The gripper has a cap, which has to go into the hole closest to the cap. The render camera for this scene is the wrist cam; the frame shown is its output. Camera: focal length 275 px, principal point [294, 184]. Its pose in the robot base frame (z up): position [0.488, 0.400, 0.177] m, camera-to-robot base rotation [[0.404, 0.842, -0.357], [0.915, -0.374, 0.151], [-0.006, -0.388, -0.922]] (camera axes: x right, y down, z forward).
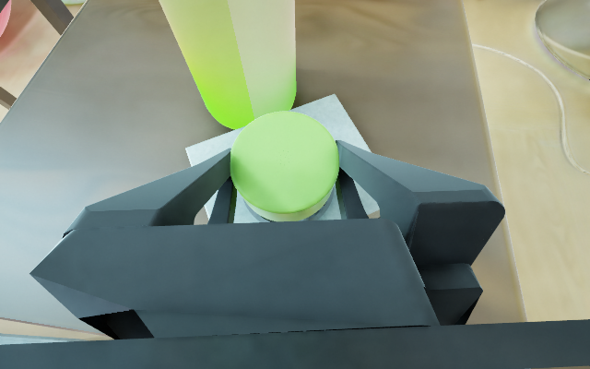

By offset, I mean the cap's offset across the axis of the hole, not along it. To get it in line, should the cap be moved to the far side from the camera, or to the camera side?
To the far side from the camera, 5 mm.

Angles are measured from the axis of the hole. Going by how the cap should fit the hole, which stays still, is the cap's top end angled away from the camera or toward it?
The top end is angled 5 degrees toward the camera.

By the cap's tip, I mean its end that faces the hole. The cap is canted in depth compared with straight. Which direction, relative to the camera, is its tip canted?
Away from the camera

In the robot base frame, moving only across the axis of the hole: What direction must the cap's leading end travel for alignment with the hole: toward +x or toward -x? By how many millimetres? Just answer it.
-x, 4 mm

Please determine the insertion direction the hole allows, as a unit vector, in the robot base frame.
[0.00, 0.00, -1.00]

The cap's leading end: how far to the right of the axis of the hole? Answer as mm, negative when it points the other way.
0

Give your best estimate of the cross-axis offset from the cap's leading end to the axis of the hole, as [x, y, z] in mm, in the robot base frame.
[-4.2, 2.0, 0.0]

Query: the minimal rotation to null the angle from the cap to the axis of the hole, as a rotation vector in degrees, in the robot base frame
[-2, -4, 0]

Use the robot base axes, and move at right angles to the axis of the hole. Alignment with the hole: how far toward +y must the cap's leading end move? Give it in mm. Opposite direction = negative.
+2

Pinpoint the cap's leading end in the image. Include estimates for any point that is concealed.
[286, 175]

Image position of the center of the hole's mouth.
[287, 184]

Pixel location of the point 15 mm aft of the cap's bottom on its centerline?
[284, 164]

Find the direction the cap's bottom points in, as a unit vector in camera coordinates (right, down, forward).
[0.01, 0.31, 0.95]

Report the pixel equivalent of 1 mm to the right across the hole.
1.7

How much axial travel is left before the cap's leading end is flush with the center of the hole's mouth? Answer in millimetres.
22 mm

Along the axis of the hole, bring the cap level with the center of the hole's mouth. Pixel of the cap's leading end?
[287, 191]

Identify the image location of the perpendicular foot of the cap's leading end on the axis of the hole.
[286, 167]
